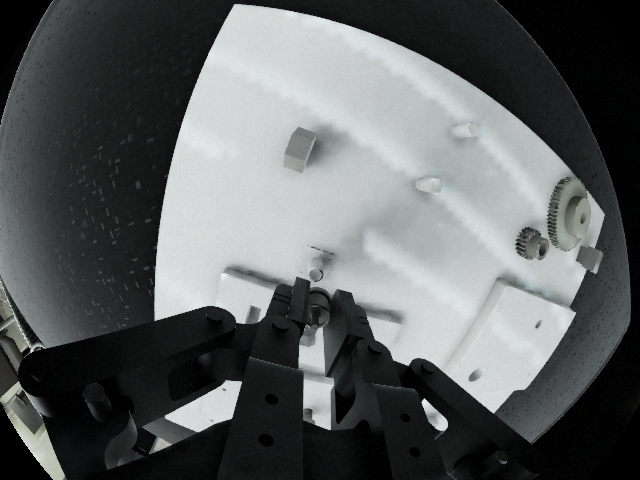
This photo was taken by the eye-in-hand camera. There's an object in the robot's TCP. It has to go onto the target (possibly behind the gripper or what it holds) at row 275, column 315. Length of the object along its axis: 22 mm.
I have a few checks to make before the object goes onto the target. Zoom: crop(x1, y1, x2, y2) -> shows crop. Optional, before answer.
crop(250, 240, 350, 340)
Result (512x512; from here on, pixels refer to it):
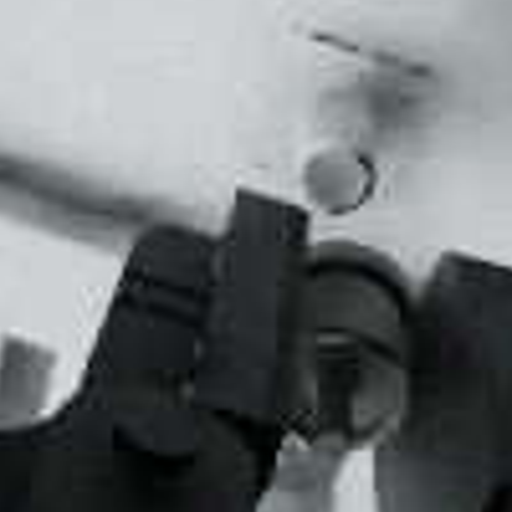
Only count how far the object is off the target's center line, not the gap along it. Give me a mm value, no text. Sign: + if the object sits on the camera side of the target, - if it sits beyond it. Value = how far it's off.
-9
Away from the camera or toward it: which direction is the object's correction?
Toward the camera.
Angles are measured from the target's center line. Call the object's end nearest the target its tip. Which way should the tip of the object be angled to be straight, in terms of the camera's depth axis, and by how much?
Away from the camera, 3°
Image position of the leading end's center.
[338, 304]
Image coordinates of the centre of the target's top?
[335, 179]
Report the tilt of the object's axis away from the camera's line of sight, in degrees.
32 degrees
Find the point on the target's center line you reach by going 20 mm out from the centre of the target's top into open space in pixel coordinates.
[336, 273]
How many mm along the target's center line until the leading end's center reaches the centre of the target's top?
9 mm
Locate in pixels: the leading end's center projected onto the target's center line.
[335, 217]
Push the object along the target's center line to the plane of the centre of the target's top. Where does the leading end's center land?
[338, 262]
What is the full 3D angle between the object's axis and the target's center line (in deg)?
3 degrees
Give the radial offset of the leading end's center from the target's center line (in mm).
9 mm
